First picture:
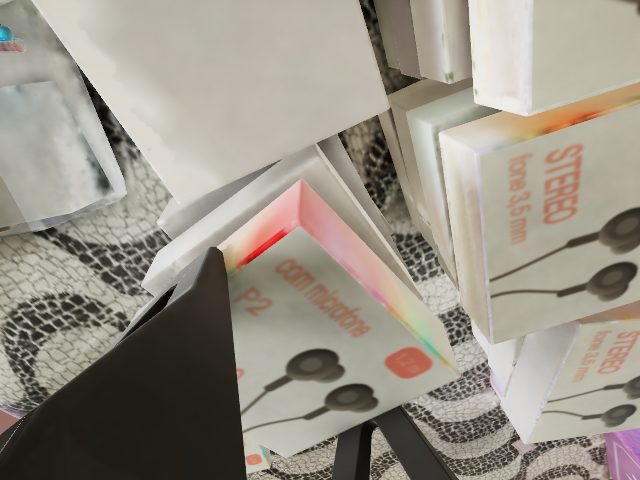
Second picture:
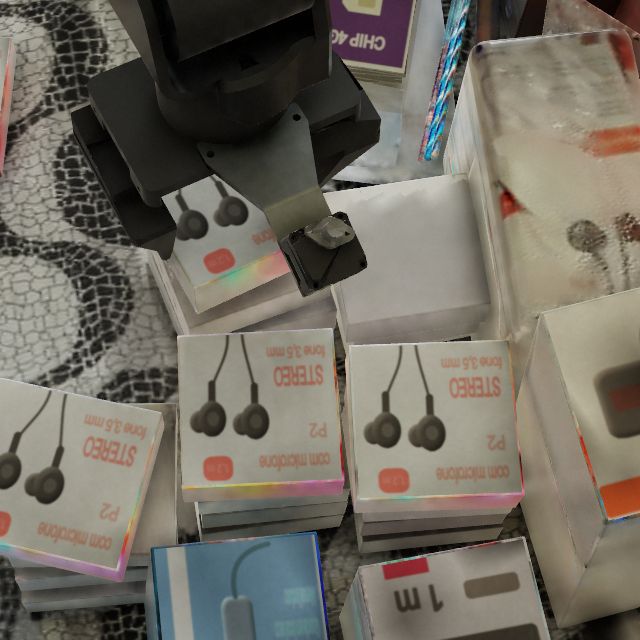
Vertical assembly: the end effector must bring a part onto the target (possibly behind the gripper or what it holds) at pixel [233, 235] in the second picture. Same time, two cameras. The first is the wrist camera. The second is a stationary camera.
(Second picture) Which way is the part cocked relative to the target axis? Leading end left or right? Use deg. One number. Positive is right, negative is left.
3
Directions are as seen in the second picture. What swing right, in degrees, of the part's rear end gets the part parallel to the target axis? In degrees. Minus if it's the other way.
3
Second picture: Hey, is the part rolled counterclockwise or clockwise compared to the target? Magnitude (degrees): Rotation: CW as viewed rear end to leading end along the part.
6° counterclockwise
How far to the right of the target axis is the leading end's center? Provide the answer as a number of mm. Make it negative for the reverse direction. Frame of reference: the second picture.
-0.2
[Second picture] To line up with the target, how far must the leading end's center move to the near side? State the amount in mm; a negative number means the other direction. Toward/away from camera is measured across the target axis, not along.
0.1
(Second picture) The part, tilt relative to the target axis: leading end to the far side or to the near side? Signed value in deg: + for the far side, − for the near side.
-7
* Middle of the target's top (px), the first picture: (292, 293)
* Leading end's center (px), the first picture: (294, 317)
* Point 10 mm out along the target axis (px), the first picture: (293, 311)
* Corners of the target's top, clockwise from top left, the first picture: (140, 286), (318, 156), (423, 299), (273, 388)
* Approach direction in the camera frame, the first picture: [-0.13, -0.49, 0.86]
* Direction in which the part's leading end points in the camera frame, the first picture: [-0.02, -0.56, 0.83]
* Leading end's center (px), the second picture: (233, 223)
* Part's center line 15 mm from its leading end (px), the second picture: (231, 207)
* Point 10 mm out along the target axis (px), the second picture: (233, 226)
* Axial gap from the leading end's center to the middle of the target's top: 12.7 mm
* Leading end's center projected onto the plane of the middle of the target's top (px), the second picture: (233, 235)
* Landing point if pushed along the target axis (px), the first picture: (292, 294)
